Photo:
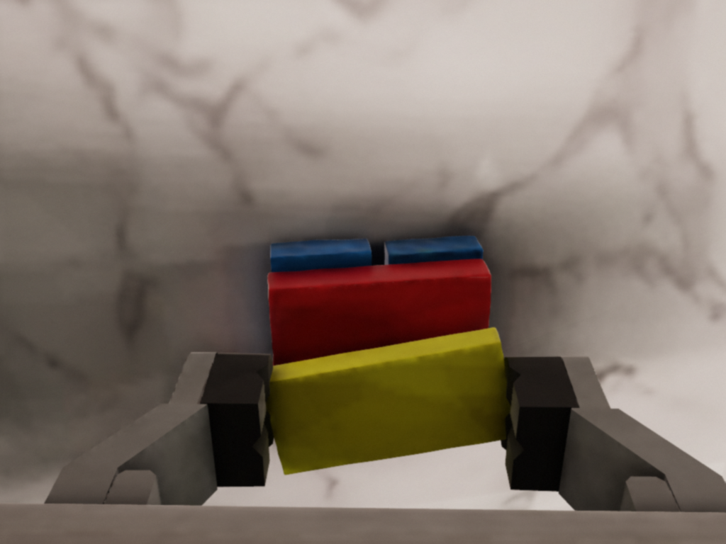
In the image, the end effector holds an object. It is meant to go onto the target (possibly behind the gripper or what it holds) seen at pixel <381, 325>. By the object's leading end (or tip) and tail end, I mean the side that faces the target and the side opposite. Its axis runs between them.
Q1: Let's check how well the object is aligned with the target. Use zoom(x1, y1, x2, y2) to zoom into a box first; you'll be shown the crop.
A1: zoom(200, 144, 600, 544)
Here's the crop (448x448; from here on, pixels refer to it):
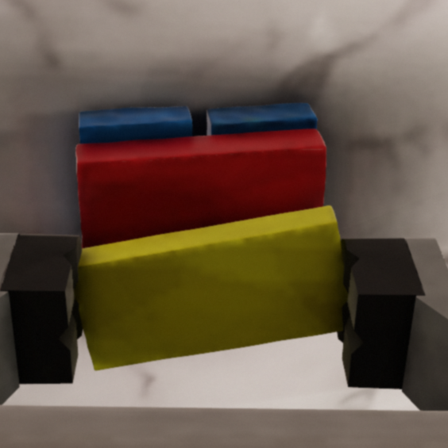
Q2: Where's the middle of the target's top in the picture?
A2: (203, 203)
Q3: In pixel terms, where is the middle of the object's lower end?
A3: (211, 279)
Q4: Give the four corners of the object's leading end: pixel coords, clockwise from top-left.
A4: (71, 249), (332, 204), (348, 308), (98, 349)
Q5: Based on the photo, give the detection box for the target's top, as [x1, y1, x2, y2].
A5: [74, 145, 329, 259]
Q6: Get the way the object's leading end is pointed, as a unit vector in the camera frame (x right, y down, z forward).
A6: [0.02, -0.33, 0.94]
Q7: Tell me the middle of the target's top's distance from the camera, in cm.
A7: 15.6 cm
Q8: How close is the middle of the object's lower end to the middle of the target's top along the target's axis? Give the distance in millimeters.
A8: 12.0 mm
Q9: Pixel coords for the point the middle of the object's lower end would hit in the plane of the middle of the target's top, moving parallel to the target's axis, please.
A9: (202, 239)
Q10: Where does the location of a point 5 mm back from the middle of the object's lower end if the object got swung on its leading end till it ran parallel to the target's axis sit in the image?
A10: (215, 297)
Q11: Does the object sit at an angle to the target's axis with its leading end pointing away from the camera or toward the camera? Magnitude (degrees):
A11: away, 10 deg
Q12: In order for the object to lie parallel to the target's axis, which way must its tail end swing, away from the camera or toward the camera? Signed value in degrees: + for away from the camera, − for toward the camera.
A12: 10
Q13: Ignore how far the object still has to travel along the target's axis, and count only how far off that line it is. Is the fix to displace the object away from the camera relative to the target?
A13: No
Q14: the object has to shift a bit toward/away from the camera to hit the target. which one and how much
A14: toward, 7.2 mm
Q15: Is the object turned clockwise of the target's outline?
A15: No.
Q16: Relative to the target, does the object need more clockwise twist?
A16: Yes.
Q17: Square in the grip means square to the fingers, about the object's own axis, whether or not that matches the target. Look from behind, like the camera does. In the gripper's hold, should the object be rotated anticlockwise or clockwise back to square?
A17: It should be rotated clockwise by 11 degrees.
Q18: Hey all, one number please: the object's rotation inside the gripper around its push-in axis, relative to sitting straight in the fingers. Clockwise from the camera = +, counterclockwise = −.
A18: -11°
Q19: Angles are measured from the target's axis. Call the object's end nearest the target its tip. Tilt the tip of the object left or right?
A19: Left
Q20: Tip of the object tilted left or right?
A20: Right
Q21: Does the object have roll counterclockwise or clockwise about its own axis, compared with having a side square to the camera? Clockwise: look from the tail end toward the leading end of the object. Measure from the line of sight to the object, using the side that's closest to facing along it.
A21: counterclockwise
